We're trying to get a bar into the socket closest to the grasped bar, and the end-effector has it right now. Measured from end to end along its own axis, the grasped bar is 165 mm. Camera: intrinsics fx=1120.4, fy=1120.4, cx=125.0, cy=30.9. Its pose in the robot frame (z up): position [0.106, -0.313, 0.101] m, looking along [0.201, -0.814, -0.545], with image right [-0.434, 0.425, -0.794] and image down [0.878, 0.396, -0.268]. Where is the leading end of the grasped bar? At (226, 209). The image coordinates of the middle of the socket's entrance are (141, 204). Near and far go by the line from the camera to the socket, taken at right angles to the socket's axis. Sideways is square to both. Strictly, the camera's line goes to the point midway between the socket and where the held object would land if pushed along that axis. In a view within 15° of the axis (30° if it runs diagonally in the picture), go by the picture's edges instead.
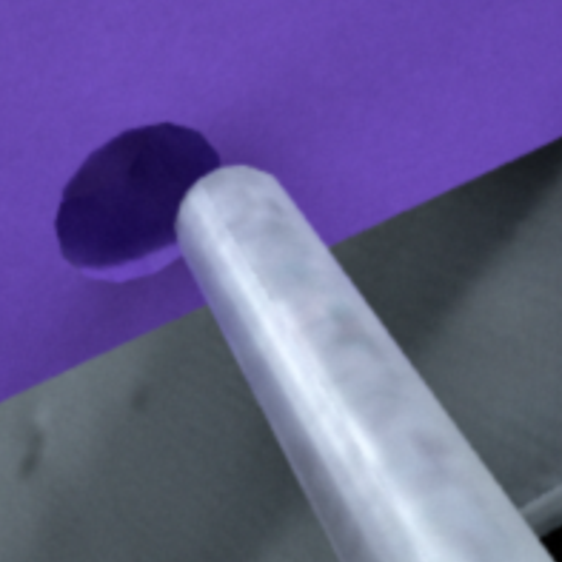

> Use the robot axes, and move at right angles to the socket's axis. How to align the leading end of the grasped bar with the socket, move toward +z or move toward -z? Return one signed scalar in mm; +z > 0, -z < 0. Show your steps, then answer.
Move to the right ≈ -4.7 mm, along [-0.89, 0.00, -0.45]
Move away from the viewer ≈ -0.9 mm, along [0.45, 0.00, -0.89]
z: -4.7 × -0.45 + -0.9 × -0.89 = 2.9 mm
Answer: 2.9
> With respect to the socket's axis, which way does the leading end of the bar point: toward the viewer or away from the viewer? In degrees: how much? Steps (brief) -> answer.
If it were straight, the bar would be seen about 46° from end-on
It's seen about 37° from end-on
Its rear end leans 46 - 37 = 9° toward the viewer, so its leading end points away from the viewer
Answer: 9 degrees away
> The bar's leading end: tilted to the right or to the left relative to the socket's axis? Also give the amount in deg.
8 degrees right
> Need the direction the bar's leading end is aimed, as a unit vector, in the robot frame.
[-0.06, -0.98, -0.20]
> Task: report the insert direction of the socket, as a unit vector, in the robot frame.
[0.00, -1.00, 0.00]
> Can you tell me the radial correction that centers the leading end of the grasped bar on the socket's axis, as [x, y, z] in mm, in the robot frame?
[3.8, 0.0, 2.9]
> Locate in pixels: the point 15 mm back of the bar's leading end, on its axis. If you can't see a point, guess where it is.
(298, 330)
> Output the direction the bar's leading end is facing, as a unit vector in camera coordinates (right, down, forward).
[-0.23, -0.38, 0.89]
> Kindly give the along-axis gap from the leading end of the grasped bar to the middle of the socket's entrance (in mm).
6.0
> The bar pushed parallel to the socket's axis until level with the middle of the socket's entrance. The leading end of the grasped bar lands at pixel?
(190, 171)
